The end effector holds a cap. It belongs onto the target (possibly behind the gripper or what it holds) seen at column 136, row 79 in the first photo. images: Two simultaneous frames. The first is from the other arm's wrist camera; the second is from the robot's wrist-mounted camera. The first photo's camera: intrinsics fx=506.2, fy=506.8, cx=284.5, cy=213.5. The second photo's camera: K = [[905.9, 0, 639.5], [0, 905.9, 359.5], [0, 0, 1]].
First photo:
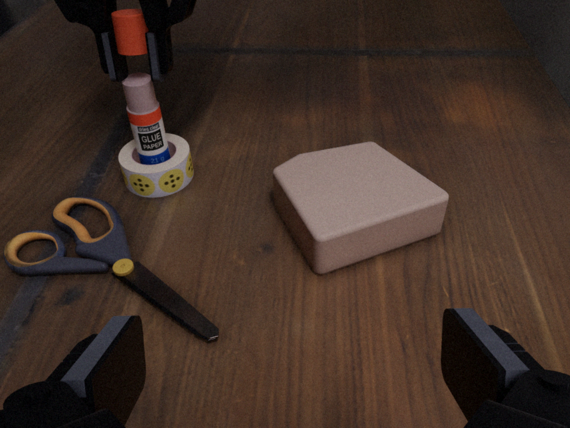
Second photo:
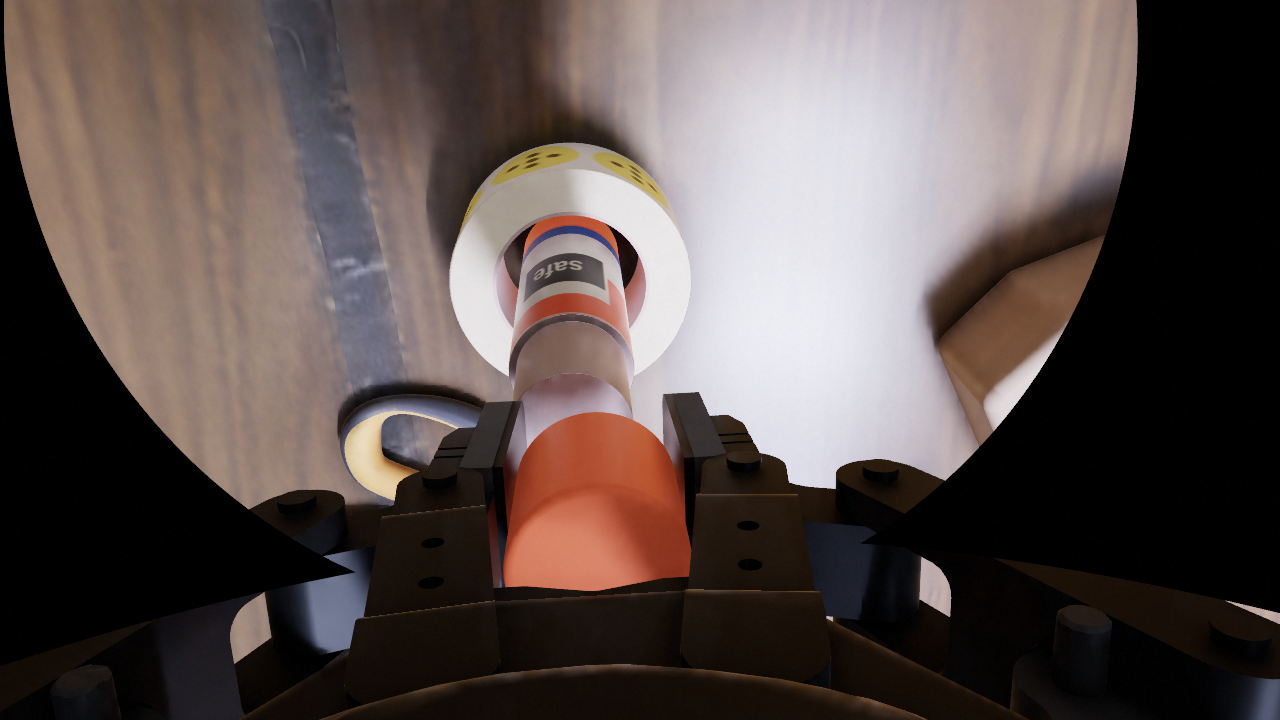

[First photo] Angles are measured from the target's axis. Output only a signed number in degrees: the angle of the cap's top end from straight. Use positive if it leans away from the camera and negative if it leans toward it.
9

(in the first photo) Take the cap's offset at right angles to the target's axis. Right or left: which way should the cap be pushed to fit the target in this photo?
It should be pushed to the left.

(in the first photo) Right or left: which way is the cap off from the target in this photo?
It's off to the right.

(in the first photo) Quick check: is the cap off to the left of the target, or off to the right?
It's off to the right.

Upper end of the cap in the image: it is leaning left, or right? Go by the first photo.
right
